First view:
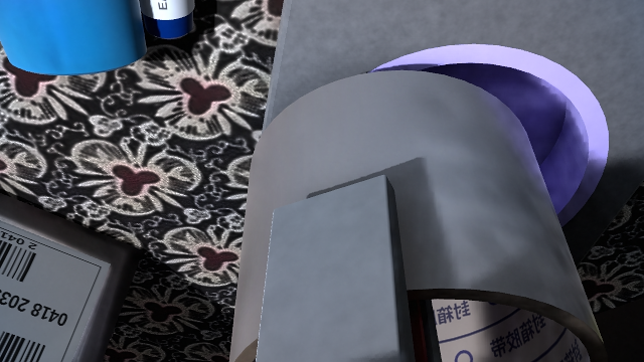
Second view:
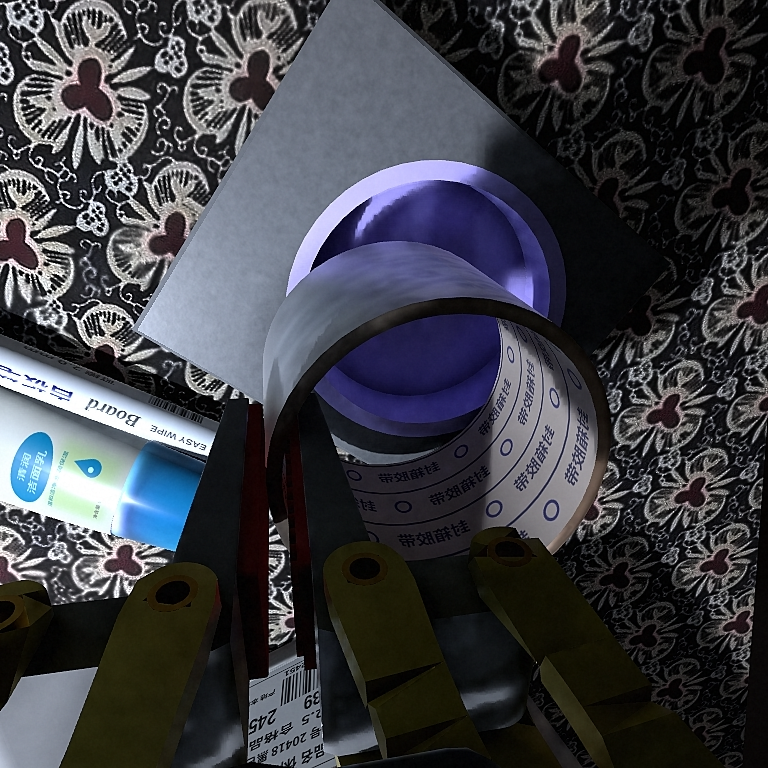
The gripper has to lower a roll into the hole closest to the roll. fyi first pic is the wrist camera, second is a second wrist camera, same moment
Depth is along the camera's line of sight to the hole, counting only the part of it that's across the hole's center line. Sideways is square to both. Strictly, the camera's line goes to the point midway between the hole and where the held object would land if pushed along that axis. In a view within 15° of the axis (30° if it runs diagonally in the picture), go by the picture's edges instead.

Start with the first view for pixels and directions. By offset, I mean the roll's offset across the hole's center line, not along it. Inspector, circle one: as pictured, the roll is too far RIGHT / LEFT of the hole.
Left

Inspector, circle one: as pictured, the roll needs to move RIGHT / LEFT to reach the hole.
Right

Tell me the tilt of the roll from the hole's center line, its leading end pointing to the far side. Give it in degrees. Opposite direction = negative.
-4

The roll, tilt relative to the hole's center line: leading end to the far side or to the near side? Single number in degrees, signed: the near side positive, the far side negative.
4

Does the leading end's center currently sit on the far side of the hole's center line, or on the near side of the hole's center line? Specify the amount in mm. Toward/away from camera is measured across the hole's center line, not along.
10.1 mm to the near side
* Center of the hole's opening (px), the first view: [449, 177]
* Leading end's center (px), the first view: [389, 181]
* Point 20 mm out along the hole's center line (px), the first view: [460, 226]
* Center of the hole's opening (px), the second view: [429, 312]
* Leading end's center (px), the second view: [391, 366]
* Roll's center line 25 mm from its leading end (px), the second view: [408, 401]
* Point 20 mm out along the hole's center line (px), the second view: [442, 331]
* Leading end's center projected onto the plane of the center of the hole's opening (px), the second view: [387, 356]
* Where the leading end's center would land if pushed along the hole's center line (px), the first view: [387, 162]
